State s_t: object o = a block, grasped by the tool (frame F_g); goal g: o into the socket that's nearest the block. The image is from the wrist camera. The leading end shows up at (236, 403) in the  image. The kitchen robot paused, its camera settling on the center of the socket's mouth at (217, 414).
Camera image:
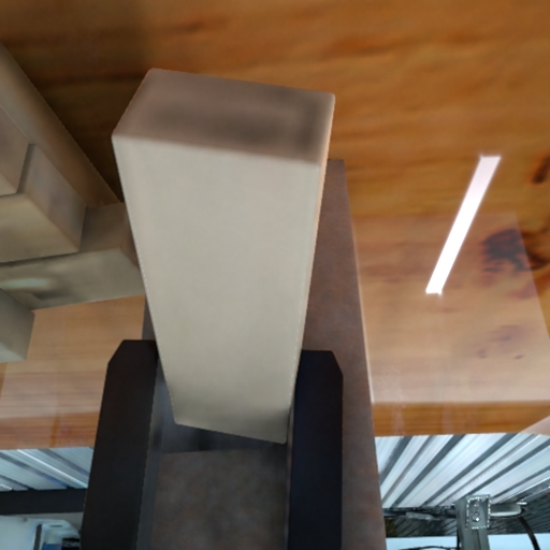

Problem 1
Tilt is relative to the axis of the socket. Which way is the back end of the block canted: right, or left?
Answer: It's canted right.
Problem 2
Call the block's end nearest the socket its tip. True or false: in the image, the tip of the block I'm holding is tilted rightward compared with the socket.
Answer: False
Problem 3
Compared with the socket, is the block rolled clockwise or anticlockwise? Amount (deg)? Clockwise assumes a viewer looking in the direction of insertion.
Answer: clockwise, 11°
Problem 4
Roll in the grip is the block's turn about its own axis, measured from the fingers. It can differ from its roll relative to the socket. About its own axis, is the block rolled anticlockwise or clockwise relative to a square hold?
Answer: clockwise
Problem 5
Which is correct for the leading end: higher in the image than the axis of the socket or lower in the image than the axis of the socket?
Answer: higher
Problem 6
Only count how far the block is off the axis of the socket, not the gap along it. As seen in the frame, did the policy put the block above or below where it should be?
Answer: Above
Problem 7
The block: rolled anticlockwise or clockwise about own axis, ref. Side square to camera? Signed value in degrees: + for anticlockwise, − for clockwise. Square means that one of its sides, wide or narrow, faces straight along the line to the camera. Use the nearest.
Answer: -14
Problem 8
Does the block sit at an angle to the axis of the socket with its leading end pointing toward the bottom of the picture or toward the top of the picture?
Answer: down
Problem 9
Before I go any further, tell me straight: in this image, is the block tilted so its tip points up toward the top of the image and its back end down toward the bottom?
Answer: No
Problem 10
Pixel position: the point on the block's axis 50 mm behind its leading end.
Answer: (232, 251)
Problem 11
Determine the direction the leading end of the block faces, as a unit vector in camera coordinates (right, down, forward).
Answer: [-0.04, 0.63, 0.78]
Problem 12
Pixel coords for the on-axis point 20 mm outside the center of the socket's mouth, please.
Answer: (190, 386)
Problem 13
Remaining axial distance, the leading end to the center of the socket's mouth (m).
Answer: 0.0043 m
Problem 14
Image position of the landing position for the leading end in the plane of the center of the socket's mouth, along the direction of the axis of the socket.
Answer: (241, 408)
